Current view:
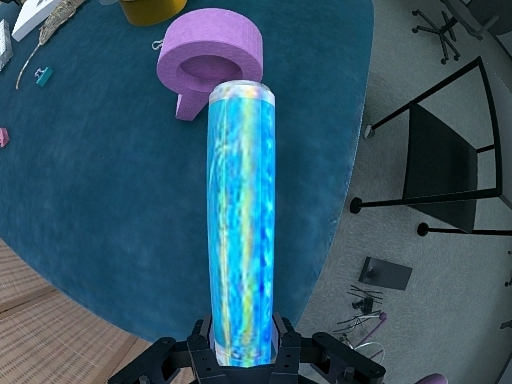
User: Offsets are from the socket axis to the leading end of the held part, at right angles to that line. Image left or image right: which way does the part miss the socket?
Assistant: Image right
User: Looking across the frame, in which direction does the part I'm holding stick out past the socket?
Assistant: To the right.
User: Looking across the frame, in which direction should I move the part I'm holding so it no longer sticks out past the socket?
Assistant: To the left.
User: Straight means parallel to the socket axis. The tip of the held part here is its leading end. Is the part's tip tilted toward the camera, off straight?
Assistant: Yes.
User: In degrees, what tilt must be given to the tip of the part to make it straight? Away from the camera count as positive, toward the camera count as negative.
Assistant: +7°
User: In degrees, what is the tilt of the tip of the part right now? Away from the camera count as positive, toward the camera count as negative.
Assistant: -7°
